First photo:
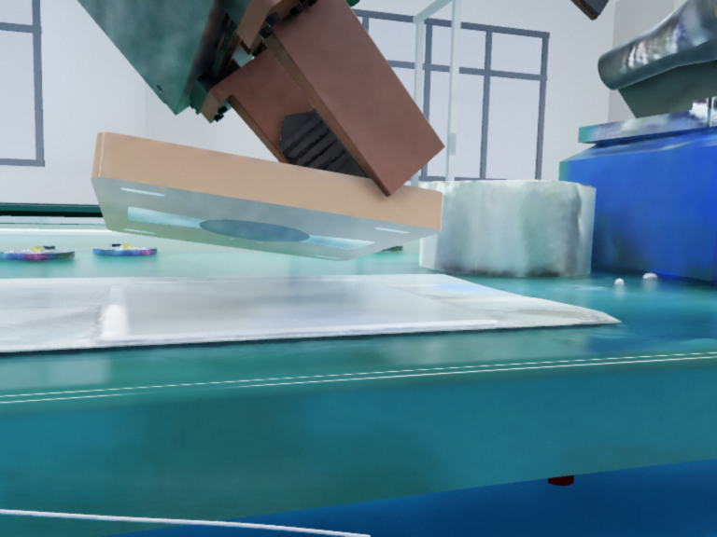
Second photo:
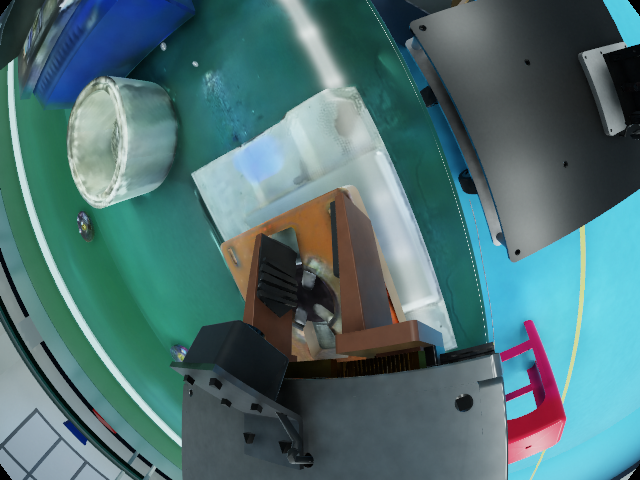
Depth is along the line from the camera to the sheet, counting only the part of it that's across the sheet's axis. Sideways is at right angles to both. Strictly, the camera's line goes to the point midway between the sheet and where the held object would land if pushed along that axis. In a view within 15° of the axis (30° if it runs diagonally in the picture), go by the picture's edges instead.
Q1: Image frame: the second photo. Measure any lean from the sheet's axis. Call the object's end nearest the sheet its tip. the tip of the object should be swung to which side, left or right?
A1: left
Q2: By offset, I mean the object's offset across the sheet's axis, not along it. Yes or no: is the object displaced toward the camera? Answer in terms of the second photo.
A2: No
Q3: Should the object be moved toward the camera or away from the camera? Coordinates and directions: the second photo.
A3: toward the camera
